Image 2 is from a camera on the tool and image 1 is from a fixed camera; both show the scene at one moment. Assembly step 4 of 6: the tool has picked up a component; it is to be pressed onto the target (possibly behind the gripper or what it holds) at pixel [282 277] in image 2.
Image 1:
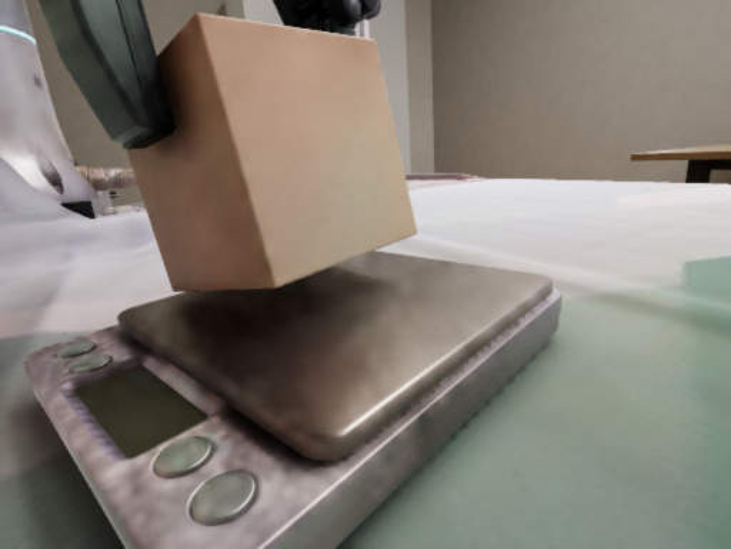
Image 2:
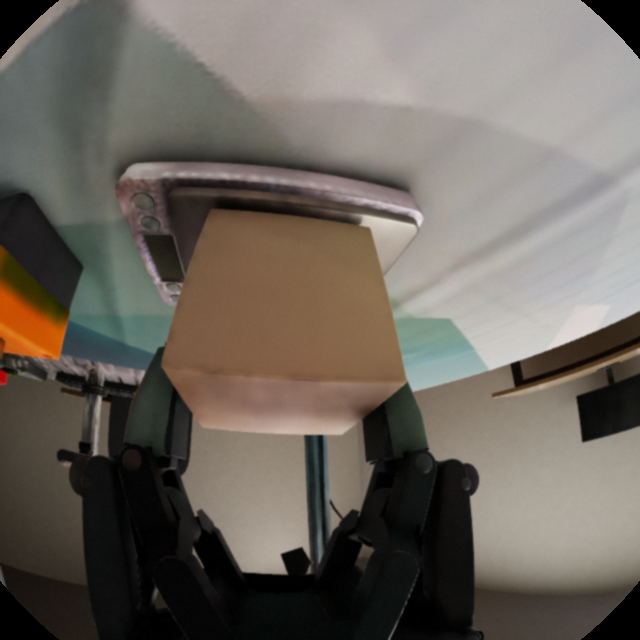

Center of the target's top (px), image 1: (337, 293)
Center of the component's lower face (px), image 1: (295, 263)
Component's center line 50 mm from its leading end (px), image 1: (254, 108)
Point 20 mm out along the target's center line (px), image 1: (331, 230)
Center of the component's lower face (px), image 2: (282, 272)
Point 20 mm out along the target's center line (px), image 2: (282, 314)
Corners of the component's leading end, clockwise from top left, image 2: (210, 207), (371, 226), (333, 317), (219, 308)
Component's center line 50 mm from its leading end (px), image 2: (279, 383)
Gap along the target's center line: 8.2 mm
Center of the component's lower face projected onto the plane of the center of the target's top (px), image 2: (283, 256)
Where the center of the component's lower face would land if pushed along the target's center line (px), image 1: (298, 286)

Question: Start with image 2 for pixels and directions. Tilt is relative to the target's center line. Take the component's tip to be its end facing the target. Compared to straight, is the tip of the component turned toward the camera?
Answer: No

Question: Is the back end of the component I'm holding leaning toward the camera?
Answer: Yes.

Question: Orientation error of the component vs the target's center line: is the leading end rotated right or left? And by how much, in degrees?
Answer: Right, 0.8°

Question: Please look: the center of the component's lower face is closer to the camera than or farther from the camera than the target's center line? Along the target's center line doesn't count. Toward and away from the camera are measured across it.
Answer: Closer

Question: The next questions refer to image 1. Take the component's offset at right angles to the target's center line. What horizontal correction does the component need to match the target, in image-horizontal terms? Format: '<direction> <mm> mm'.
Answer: right 12.2 mm

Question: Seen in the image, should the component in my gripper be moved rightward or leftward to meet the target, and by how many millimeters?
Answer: Rightward, 12.2 mm

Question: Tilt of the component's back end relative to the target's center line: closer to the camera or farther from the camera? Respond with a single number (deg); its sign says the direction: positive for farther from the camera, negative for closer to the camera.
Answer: 7.1

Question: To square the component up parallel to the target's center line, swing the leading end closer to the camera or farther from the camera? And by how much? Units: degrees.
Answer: Farther, 7.1°
